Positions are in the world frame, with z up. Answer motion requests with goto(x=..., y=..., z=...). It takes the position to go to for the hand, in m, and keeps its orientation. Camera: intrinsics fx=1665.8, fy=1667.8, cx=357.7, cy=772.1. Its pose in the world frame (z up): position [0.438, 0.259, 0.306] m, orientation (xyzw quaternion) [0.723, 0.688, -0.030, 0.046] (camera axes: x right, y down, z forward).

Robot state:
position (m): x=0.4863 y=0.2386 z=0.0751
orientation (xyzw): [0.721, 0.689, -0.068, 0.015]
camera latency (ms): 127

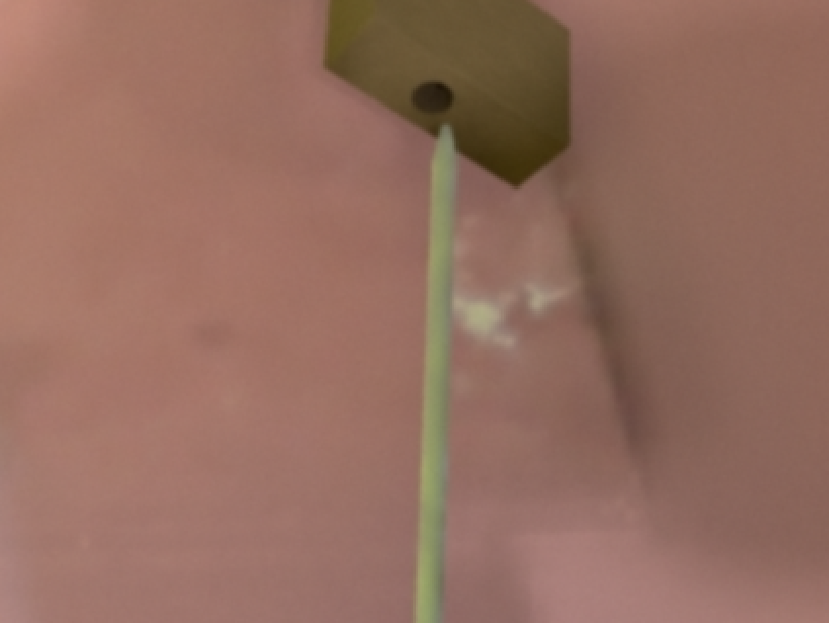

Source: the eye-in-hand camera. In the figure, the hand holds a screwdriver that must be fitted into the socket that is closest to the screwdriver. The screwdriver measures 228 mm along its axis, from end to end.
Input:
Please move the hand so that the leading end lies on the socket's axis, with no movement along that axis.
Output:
goto(x=0.4868, y=0.2360, z=0.0738)
